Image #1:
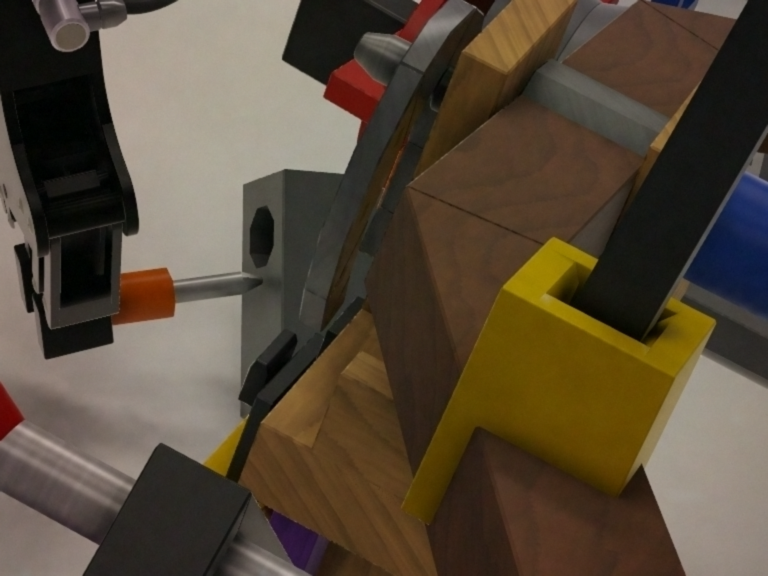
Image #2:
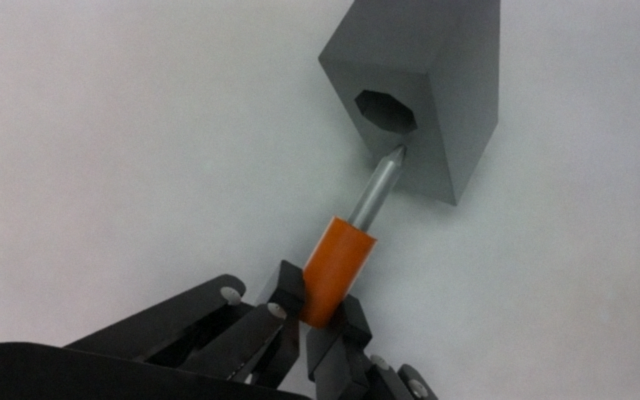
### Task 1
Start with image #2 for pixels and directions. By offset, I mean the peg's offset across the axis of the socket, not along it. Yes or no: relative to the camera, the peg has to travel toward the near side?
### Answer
Yes

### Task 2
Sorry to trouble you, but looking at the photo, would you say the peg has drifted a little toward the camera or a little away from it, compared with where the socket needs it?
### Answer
away

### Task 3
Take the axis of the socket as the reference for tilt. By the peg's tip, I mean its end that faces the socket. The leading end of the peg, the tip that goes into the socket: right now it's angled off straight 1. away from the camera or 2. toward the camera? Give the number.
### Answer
2

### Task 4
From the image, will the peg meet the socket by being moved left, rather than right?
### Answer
Yes
